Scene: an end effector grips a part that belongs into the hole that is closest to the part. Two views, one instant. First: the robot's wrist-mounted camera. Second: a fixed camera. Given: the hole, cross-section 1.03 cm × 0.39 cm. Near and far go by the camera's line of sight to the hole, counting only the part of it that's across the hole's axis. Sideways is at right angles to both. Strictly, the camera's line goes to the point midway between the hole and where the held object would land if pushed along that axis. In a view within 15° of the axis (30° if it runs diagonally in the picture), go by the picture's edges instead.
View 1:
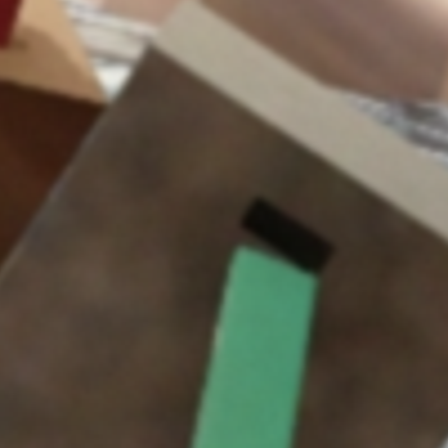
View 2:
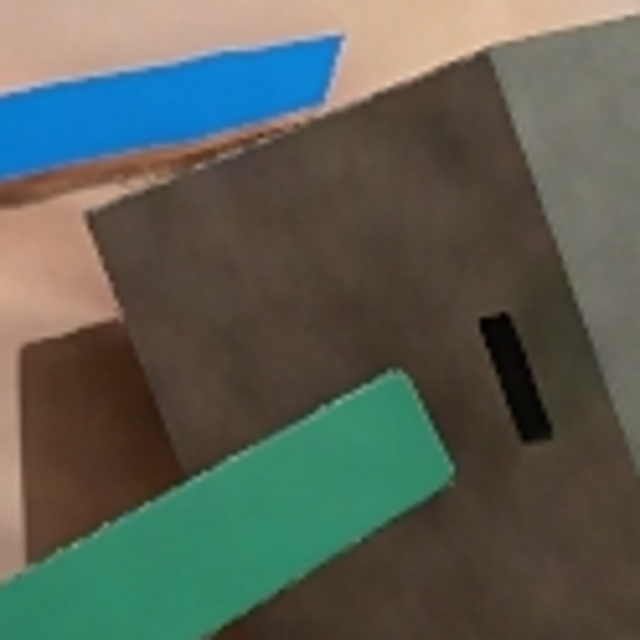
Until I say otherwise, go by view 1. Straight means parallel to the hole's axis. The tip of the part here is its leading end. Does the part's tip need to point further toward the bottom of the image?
Yes
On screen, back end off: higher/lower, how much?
Lower, 11°
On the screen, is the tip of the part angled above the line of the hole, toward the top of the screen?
Yes
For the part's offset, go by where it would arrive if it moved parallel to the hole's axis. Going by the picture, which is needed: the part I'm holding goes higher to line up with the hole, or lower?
higher
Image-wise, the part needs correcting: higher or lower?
Higher
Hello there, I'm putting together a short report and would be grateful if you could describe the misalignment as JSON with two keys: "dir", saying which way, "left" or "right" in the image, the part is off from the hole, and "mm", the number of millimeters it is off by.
{"dir": "left", "mm": 1}
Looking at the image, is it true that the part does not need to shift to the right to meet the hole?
No
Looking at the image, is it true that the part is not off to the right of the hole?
Yes
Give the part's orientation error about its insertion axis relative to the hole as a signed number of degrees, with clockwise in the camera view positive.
-11°
